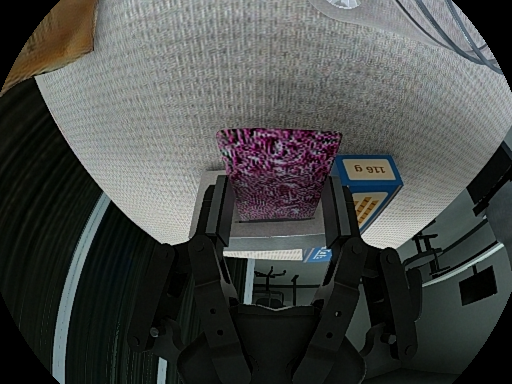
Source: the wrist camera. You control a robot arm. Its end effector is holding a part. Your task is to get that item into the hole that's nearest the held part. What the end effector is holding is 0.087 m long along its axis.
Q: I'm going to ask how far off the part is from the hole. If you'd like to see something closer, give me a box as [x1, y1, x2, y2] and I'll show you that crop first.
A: [190, 90, 360, 260]
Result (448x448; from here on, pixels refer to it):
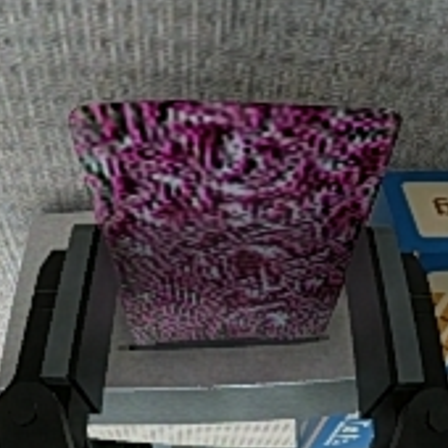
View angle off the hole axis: 29.0°
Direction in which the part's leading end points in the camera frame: [0.08, 0.55, 0.83]
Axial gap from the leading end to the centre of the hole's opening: 2.0 mm
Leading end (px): (230, 339)
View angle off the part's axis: 25.3°
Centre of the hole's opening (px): (224, 342)

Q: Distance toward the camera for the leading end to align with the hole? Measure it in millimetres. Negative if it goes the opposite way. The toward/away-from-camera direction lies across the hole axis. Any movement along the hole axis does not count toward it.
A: -0.1
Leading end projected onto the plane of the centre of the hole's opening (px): (230, 343)
